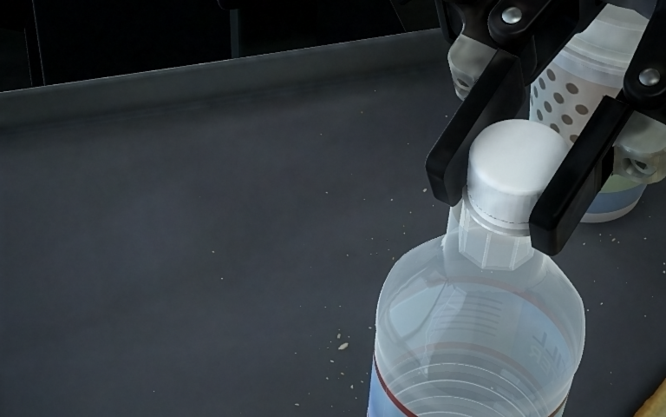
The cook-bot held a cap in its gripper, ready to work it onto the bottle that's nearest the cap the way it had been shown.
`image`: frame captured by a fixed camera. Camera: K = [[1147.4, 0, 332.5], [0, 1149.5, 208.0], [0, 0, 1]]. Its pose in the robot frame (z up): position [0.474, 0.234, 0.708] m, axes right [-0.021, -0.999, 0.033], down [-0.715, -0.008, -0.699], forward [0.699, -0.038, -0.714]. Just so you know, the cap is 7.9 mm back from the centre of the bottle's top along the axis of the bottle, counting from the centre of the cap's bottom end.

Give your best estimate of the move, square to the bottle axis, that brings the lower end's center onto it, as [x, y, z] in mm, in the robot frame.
[3.2, 2.0, 0.0]
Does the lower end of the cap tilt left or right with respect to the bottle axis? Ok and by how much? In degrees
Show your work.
Lower end at (515, 196)
10 mm back along its center line: (518, 170)
If it were straight, that would be at (520, 168)
The difference has a component of 1.9 px left
At about 4.0 px/mm, that's 1.9 / 4.0 = 0.5 mm
Its top leans asin(0.5 / 10) = 3° that way, so its lower end points right
So: right, 3 deg
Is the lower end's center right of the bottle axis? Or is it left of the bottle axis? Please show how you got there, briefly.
Lower end at (515, 196), bottle at (501, 209)
Gap along the axis ≈ 7.9 mm
Pushed straight on, it lands at (510, 218)
Its miss has a component of 10.4 px right
Scale that way ≈ 3.81 px/mm
Offset = 10.4 / 3.81 = 2.7 mm
So: right
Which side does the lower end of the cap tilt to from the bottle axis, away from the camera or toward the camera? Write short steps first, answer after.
Lower end at (515, 196)
10 mm back along its center line: (518, 170)
If it were straight, that would be at (520, 168)
The difference has a component of 2.3 px toward the camera
At about 2.68 px/mm, that's 2.3 / 2.68 = 0.9 mm
Its top leans asin(0.9 / 10) = 5° that way, so its lower end points away from the camera
So: away
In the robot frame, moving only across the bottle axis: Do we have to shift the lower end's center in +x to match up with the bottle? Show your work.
Move right ≈ -2.7 mm, along [-0.26, -0.96, 0.00]
Move away from the camera ≈ 2.6 mm, along [0.96, -0.26, 0.00]
x: -2.7 × -0.26 + 2.6 × 0.96 = 3.2 mm
So: yes
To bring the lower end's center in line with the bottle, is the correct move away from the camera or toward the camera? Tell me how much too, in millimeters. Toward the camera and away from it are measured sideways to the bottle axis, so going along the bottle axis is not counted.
away, 2.6 mm
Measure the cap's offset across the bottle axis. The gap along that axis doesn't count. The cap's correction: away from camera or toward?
Away from the camera.
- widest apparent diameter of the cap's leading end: 107 px
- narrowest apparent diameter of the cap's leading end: 80 px
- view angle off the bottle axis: 45 deg
